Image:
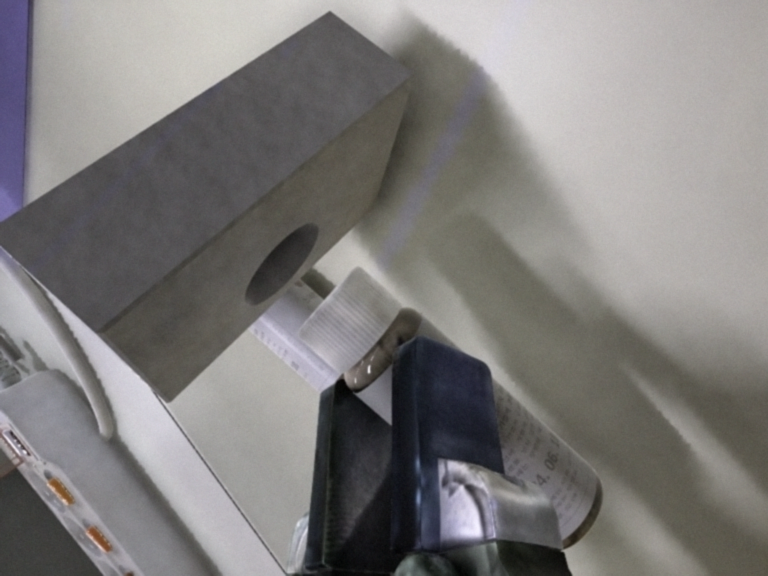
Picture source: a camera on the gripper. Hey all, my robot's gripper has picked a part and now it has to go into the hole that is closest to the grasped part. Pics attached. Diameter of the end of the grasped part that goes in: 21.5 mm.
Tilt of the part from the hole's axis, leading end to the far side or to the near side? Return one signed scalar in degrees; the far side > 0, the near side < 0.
-12.8

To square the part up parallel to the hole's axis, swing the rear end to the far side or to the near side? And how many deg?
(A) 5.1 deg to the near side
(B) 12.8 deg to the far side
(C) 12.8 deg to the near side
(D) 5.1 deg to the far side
C

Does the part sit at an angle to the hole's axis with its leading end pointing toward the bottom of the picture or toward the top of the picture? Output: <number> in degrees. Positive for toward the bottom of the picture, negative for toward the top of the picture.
-1.3

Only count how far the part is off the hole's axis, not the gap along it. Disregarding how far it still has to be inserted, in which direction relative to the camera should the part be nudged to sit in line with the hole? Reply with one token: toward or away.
toward

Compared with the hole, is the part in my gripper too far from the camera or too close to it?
It's too far from the camera.
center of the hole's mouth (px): (283, 265)
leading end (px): (326, 298)
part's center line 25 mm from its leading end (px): (408, 370)
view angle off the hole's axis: 72.6 deg
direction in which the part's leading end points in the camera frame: [-0.74, -0.66, -0.10]
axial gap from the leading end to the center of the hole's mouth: 12.2 mm
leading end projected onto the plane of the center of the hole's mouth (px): (286, 265)
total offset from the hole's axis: 1.9 mm
